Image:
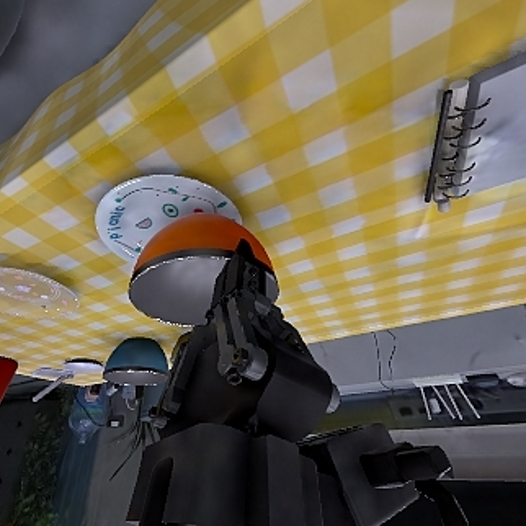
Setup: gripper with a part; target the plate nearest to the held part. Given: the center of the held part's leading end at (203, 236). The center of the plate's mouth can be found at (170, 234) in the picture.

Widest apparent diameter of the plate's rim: 131 px
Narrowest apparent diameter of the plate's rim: 84 px
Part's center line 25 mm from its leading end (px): (203, 257)
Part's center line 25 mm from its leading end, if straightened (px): (203, 257)
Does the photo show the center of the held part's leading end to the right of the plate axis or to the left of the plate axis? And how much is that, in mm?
32.1 mm right
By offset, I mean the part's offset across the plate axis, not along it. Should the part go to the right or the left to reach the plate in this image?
The left
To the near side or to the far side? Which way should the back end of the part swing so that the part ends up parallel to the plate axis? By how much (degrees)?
0°
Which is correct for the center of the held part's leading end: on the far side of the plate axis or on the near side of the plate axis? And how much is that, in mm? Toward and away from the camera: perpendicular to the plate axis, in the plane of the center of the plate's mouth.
Hard to tell from this view: somewhere between 5.0 mm to the near side and 6.0 mm to the far side. A closer look or another angle would help.
